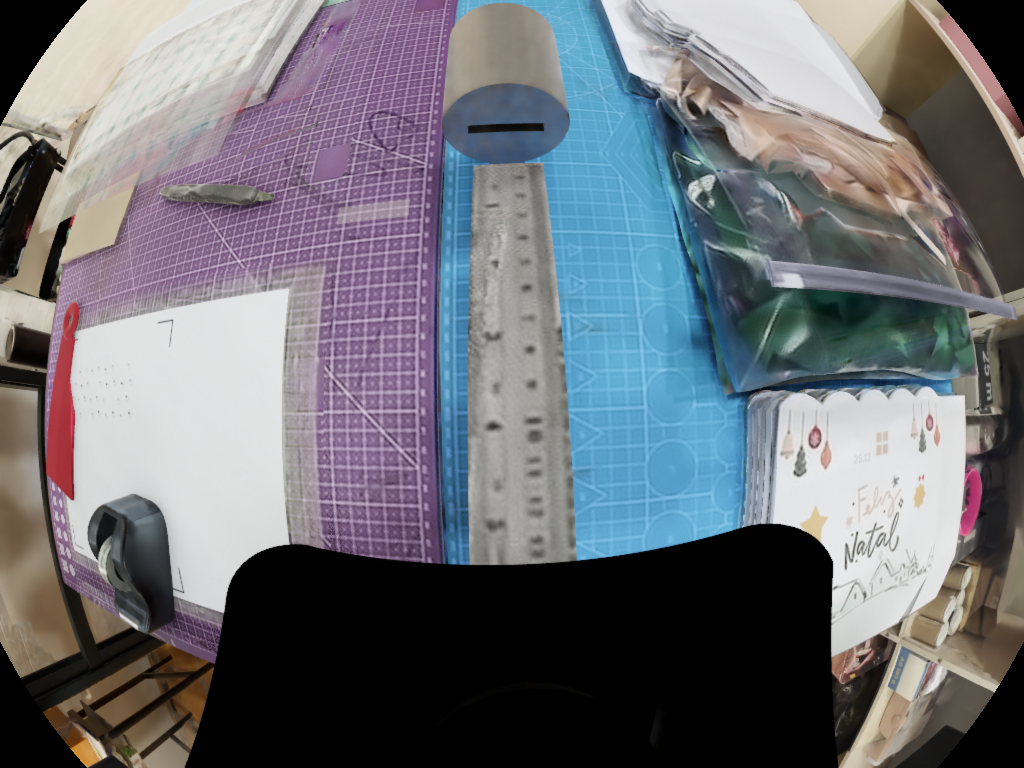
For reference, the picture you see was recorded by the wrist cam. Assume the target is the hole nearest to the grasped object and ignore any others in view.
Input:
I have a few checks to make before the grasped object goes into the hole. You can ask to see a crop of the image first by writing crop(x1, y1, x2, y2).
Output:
crop(310, 80, 620, 390)
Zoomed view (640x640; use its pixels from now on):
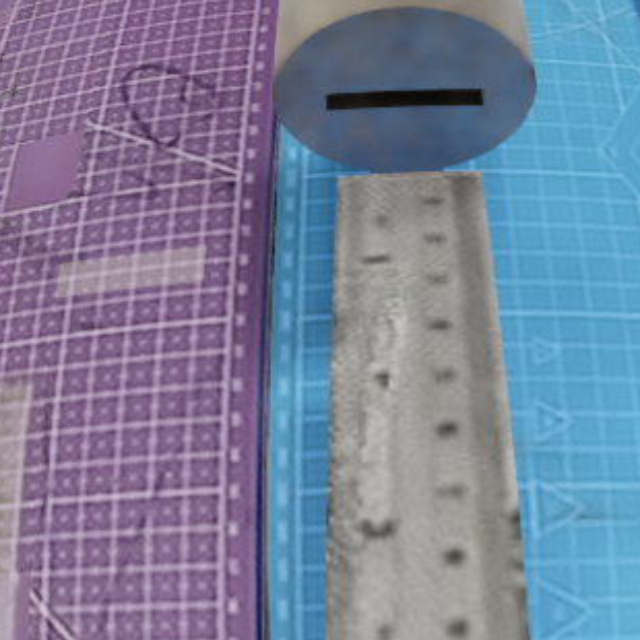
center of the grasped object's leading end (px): (409, 174)
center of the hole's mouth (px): (404, 98)
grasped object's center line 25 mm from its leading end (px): (413, 268)
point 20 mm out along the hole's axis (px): (408, 177)
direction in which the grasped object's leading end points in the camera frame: [-0.03, -0.95, 0.32]

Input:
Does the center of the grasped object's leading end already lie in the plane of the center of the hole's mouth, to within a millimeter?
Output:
no
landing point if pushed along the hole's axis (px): (406, 112)
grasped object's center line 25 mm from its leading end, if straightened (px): (414, 288)

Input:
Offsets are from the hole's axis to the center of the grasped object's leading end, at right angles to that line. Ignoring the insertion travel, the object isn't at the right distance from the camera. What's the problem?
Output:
It's too far from the camera.

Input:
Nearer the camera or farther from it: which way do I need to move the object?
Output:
Nearer the camera.

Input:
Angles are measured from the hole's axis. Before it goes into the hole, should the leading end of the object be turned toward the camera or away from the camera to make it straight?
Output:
toward

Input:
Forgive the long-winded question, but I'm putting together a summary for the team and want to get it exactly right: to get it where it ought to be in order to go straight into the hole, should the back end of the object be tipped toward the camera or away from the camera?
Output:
Away

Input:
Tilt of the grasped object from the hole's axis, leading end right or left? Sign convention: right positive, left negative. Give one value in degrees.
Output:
0
